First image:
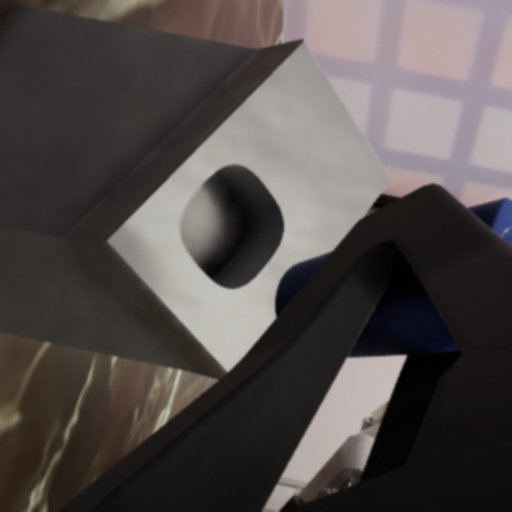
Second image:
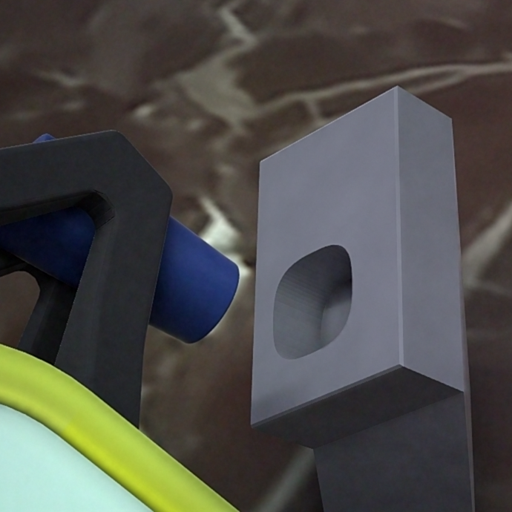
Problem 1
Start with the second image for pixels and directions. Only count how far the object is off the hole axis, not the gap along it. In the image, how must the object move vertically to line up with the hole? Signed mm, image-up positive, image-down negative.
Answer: +7.3 mm
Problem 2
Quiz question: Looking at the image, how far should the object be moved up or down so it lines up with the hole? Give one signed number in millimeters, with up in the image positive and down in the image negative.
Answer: +7.3 mm
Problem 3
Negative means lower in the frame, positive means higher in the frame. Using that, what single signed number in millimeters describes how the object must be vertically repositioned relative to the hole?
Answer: +7.3 mm
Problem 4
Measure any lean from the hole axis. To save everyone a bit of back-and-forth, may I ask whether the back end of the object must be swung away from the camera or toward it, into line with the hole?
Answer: Toward
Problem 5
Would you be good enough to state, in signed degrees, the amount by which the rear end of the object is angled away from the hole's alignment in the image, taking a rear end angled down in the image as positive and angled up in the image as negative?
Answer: -8°
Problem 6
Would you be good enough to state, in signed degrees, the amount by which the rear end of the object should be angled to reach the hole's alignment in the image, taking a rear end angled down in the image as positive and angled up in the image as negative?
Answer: +8°
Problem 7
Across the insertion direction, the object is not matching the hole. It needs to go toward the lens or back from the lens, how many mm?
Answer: Back from the lens, 11.8 mm.
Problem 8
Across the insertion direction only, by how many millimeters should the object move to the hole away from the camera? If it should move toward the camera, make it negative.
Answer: +11.8 mm
